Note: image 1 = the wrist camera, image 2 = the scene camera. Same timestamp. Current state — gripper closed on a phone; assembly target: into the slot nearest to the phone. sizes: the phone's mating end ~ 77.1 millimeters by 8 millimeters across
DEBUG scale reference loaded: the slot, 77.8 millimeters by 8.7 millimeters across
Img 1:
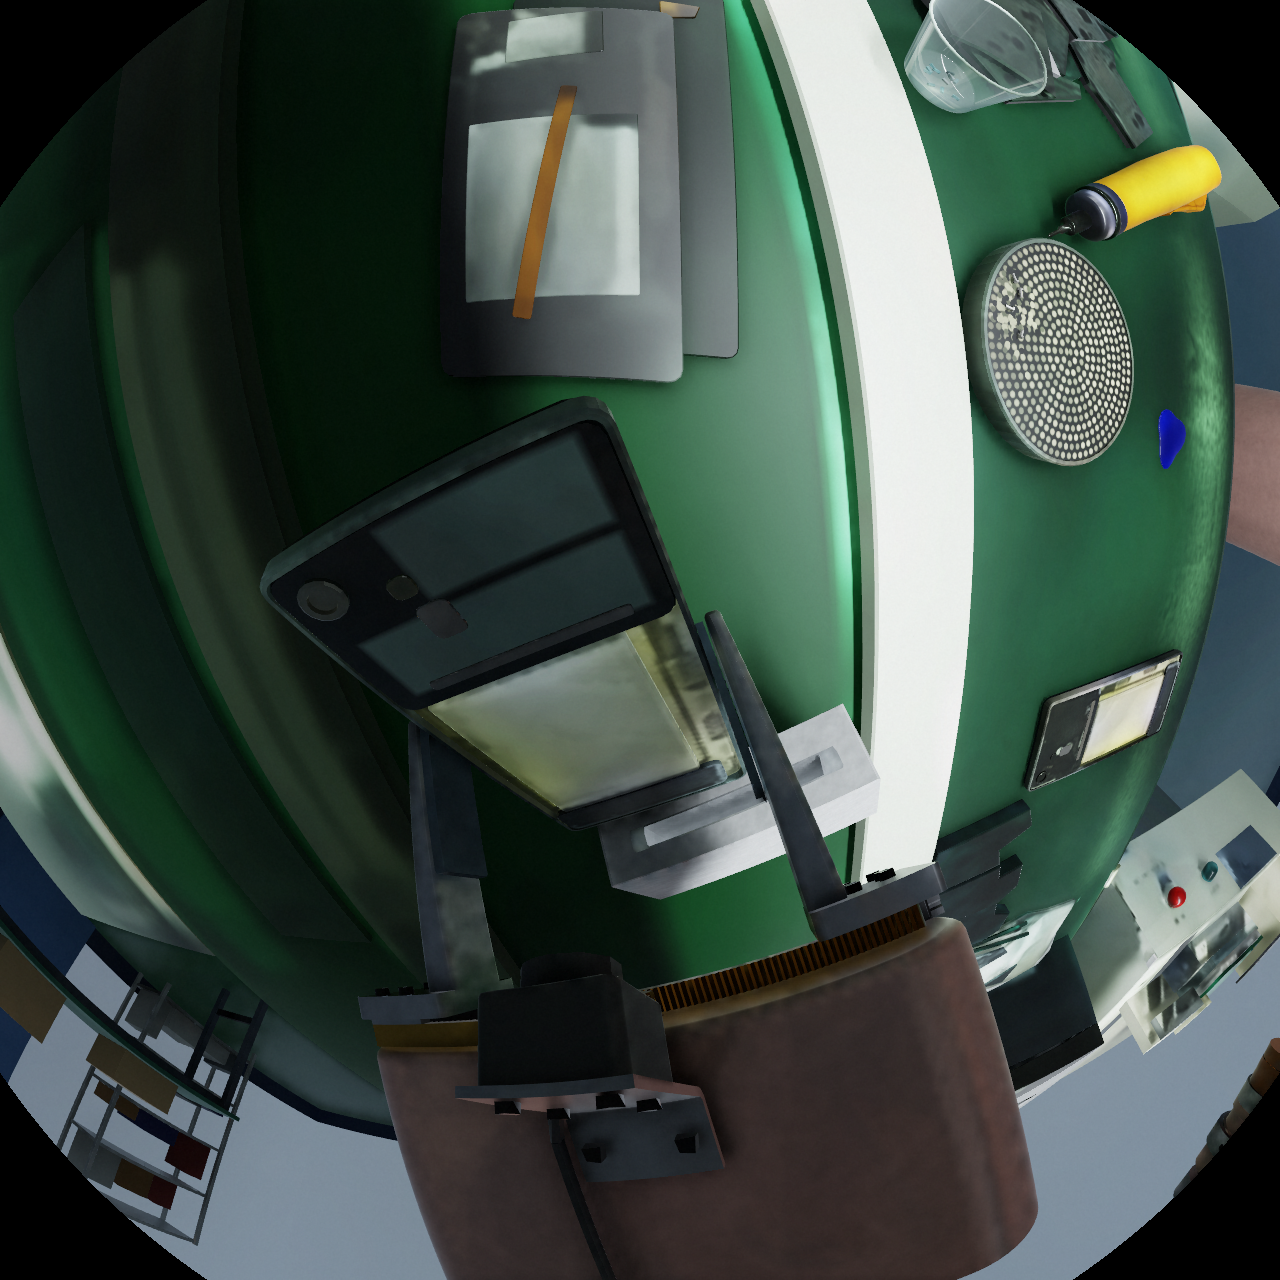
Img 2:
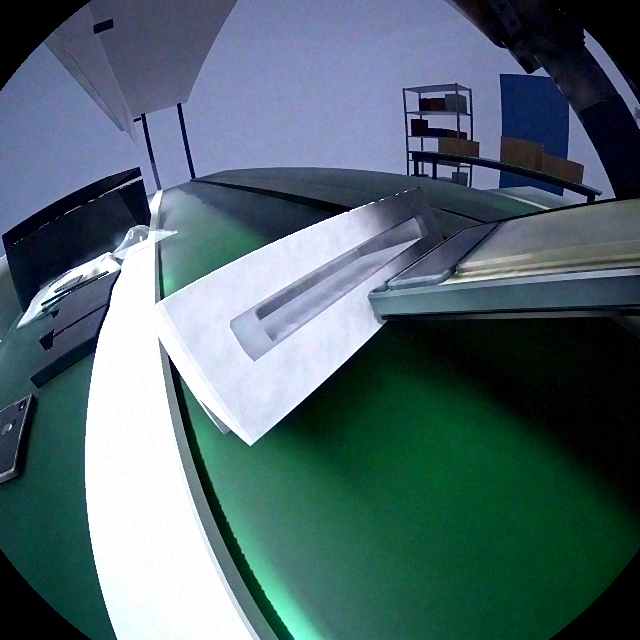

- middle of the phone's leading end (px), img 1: (656, 798)
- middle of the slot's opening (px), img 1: (733, 802)
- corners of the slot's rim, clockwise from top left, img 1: (642, 827), (820, 753), (828, 772), (648, 846)
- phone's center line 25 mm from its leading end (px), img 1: (638, 777)
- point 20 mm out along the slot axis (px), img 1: (721, 789)
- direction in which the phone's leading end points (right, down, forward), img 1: [0.30, 0.56, 0.78]
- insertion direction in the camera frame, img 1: [0.38, 0.51, 0.77]
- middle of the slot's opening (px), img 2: (366, 260)
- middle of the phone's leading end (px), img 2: (429, 262)
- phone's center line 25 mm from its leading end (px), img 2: (489, 251)
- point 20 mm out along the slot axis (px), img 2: (422, 242)
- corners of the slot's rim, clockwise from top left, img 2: (253, 310), (414, 217), (423, 236), (272, 344)
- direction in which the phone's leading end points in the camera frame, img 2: [-0.54, 0.01, 0.84]
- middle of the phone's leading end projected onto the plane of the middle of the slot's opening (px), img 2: (420, 264)
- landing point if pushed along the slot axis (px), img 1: (659, 800)
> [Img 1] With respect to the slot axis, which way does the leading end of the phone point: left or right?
left
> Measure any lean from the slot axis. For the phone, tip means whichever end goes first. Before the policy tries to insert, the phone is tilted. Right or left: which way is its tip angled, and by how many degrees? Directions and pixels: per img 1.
Left, 5 degrees
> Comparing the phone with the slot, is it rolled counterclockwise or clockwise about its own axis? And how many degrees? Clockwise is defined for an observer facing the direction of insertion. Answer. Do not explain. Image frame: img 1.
2 degrees clockwise
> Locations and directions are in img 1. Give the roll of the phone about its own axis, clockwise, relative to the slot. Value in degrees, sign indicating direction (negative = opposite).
2
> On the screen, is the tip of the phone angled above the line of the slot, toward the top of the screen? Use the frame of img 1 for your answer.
No
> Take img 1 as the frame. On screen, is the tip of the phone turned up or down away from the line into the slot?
down
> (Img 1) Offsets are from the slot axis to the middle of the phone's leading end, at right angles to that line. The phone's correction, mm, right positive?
31.0 mm
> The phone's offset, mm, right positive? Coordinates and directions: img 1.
-31.0 mm
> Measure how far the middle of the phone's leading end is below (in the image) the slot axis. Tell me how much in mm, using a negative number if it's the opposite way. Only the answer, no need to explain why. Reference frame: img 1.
-4.9
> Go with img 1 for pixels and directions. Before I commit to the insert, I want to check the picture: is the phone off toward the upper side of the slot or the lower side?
It's off toward the upper side in the picture.
